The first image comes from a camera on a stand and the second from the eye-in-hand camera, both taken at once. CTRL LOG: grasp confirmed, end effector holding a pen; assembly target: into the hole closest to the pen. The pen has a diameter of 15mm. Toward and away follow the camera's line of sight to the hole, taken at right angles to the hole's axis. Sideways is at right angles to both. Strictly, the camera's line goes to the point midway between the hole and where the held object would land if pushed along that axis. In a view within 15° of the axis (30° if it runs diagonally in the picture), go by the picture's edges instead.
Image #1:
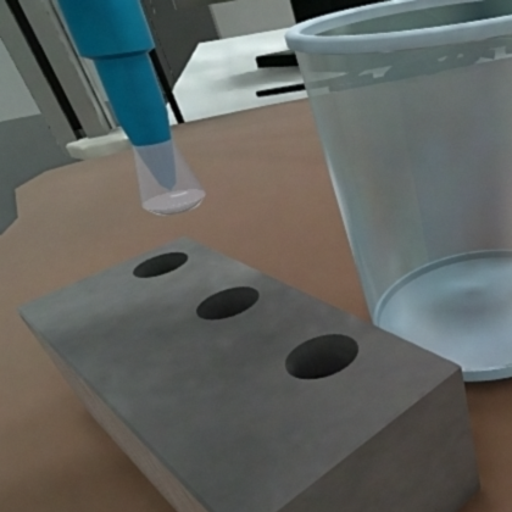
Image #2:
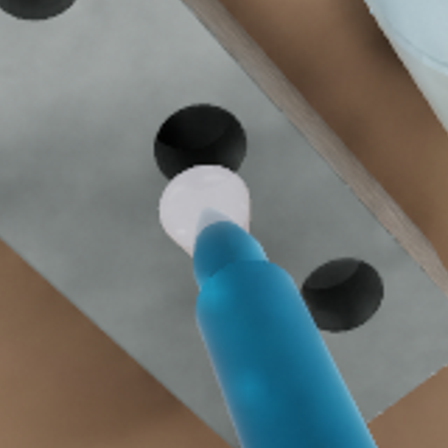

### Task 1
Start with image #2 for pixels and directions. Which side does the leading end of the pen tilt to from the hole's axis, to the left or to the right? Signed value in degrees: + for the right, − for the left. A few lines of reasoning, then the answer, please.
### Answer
Leading end at (202, 202)
50 mm back along its center line: (270, 361)
If it were straight, that would be at (253, 375)
The difference has a component of 20.3 px to the right
At about 7.53 px/mm, that's 20.3 / 7.53 = 2.7 mm
Its back end leans asin(2.7 / 50) = 3° that way, so its leading end points to the left
Answer: -3
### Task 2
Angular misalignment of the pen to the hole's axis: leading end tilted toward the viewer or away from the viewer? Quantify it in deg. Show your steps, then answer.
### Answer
If it were straight, the pen would be seen about 29° from end-on
It's seen about 27° from end-on
Its back end leans 29 - 27 = 2° toward the viewer, so its leading end points away from the viewer
Answer: Away, 2°
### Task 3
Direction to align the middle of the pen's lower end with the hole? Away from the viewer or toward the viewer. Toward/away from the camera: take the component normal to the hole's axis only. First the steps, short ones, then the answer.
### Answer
Image #2: leading end at (202, 202), hole at (200, 147)
Image #1: leading end at (177, 207), hole at (228, 302)
Let g be the gap along the axis, d the offset away from image #2's camera, and s the offset to the right in image #2
s ≈ -2.4 mm
In image #2 it looks 8.6 mm out along the axis: 0.45 g + 0.89 d + 0.01 s = 8.6
In image #1 it looks 26.4 mm out along the axis: 0.9 g - 0.43 d - 0.04 s = 26.4
Solving: g = 27.3 mm, d = -4.1 mm
Answer: Away
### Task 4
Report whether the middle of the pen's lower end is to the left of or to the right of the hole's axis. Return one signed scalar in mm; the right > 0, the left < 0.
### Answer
-2.4
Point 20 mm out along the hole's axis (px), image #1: (199, 236)
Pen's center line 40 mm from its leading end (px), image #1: (108, 24)
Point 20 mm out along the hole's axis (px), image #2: (216, 198)
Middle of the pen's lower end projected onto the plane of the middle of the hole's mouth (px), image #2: (182, 132)
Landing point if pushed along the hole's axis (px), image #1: (218, 298)
